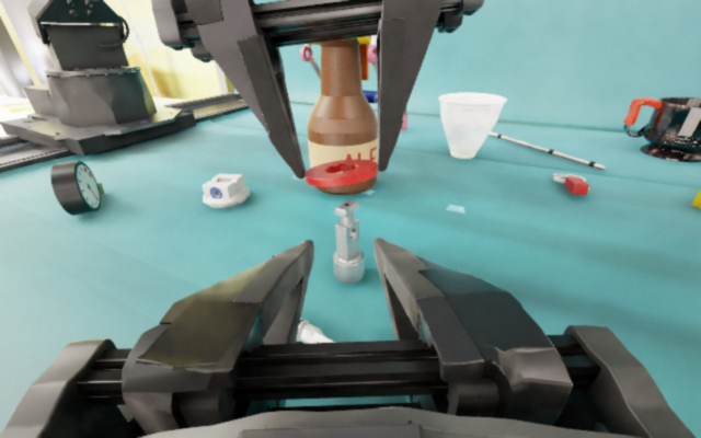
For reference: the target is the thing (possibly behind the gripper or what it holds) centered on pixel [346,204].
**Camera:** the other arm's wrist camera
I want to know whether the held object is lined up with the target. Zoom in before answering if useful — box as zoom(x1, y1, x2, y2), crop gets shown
zoom(260, 140, 390, 270)
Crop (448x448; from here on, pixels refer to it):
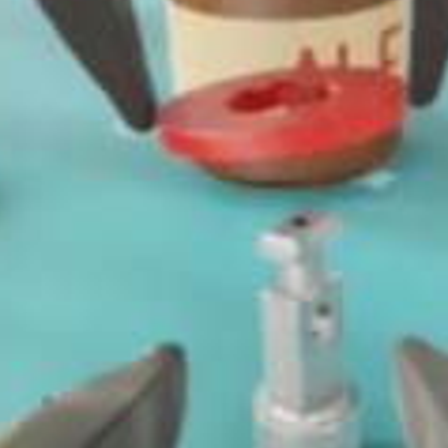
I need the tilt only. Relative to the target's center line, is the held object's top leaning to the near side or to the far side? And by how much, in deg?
7° to the far side
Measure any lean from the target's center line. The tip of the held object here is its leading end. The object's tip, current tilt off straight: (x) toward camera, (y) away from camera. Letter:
x
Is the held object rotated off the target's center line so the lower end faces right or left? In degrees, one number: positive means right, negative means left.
5
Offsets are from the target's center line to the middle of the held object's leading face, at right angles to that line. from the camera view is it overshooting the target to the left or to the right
to the left
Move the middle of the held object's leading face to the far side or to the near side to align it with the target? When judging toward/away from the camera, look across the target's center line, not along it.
near side
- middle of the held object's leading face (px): [283, 123]
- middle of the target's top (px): [300, 222]
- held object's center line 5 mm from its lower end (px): [279, 95]
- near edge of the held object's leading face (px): [282, 160]
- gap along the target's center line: 18.3 mm
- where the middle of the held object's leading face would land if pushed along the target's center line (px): [286, 217]
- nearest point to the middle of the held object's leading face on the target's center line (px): [296, 128]
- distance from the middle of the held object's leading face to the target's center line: 3.2 mm
